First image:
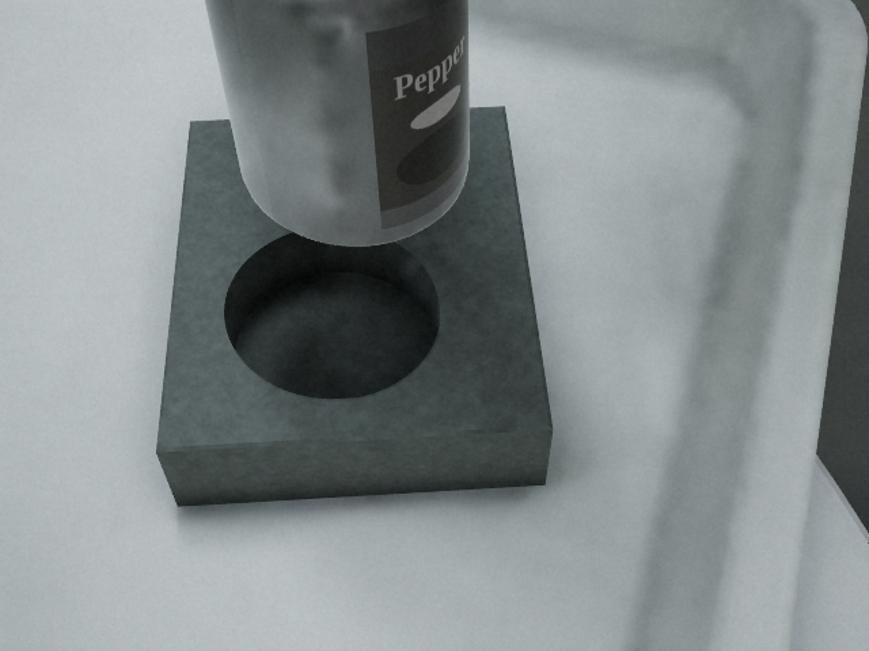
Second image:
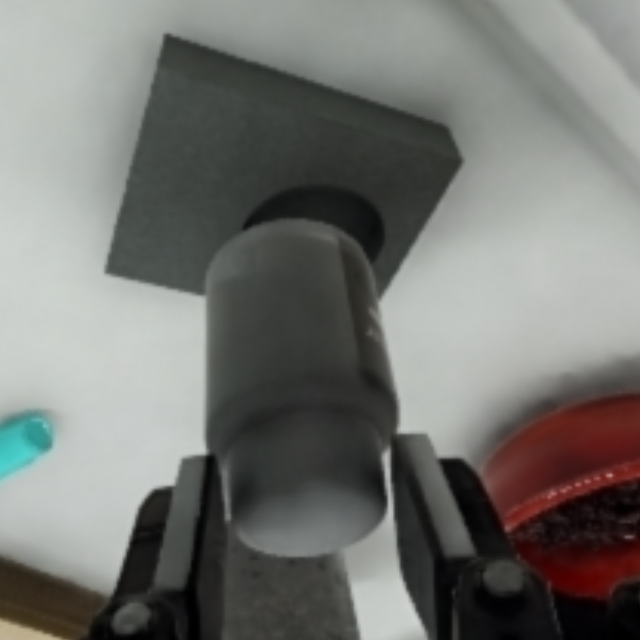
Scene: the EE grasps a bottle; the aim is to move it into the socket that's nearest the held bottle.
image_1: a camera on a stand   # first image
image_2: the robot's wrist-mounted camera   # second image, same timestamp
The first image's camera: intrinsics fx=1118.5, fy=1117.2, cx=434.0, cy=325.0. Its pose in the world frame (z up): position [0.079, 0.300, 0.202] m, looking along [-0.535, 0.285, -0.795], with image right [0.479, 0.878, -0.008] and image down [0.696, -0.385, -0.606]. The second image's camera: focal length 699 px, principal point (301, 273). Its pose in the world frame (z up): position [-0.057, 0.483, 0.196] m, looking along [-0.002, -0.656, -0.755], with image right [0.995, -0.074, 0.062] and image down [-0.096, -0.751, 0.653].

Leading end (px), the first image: (354, 164)
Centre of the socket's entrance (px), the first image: (332, 307)
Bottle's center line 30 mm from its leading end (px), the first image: (344, 36)
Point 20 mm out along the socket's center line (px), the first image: (324, 241)
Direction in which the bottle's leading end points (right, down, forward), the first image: [0.00, 0.60, 0.80]
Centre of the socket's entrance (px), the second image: (312, 242)
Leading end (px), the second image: (287, 277)
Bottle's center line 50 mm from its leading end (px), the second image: (302, 429)
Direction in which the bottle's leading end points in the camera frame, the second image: [-0.08, -0.65, 0.75]
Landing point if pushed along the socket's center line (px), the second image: (283, 216)
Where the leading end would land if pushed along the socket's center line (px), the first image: (363, 261)
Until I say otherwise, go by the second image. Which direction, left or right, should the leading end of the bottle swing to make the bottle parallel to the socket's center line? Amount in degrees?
Right, 1 degree
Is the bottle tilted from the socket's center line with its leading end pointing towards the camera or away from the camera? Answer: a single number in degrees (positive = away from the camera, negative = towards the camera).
0
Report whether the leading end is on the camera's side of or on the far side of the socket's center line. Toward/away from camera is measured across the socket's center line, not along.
Camera's side
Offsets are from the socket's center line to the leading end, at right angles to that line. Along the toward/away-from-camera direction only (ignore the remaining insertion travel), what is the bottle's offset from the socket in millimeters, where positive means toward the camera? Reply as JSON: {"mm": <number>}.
{"mm": 10.8}
